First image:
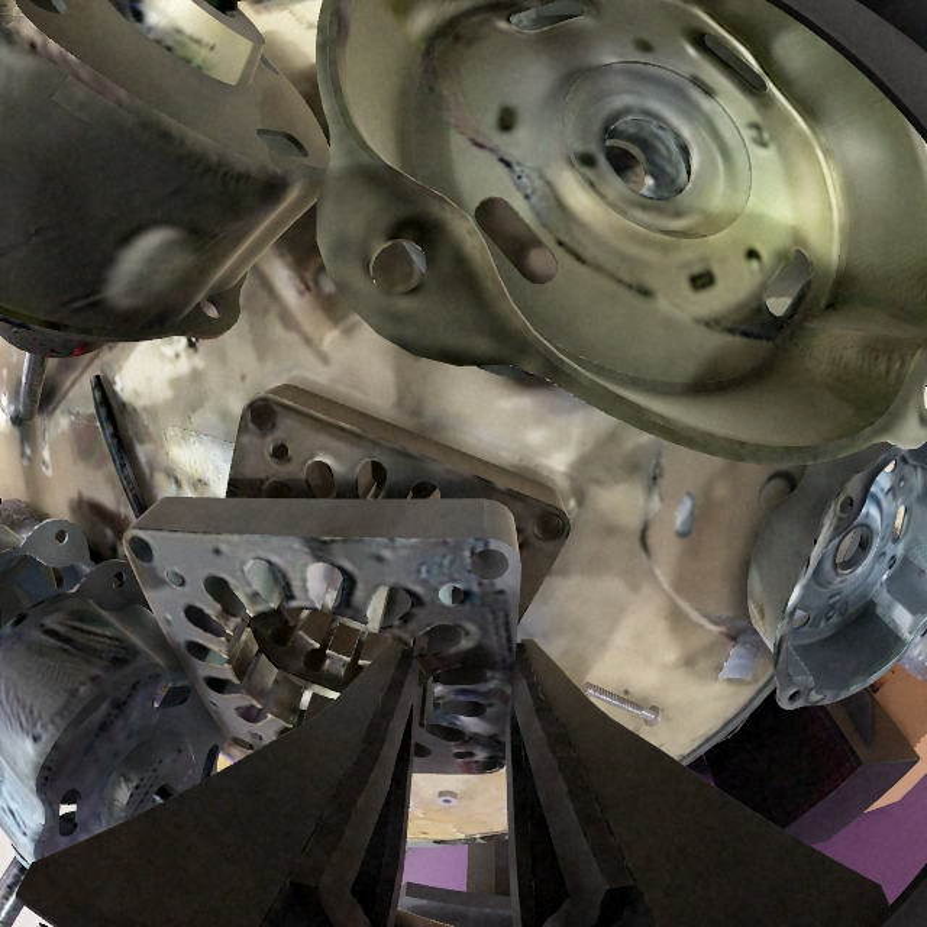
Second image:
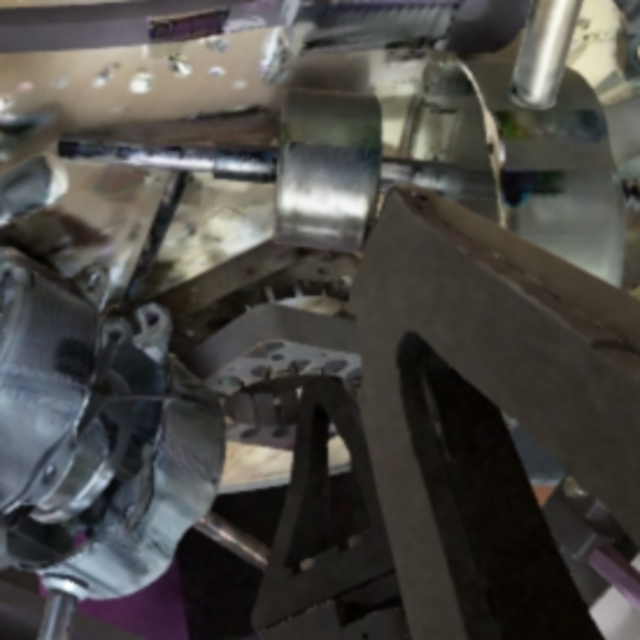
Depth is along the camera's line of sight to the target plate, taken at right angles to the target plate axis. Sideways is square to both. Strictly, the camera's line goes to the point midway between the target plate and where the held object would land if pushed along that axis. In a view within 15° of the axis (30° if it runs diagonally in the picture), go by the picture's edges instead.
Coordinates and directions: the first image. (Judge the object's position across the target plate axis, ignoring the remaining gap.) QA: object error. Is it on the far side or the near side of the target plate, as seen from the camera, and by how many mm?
Far side, 8.1 mm

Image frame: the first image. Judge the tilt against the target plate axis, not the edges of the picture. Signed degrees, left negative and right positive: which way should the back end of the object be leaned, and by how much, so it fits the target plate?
-4°

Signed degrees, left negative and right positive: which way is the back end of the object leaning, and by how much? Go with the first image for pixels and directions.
+4°

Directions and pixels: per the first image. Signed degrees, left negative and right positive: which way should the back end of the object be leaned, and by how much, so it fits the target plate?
-4°

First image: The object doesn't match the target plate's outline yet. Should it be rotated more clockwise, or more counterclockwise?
It should be rotated more clockwise.

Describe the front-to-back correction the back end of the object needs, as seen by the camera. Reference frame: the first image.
Leaning toward the camera
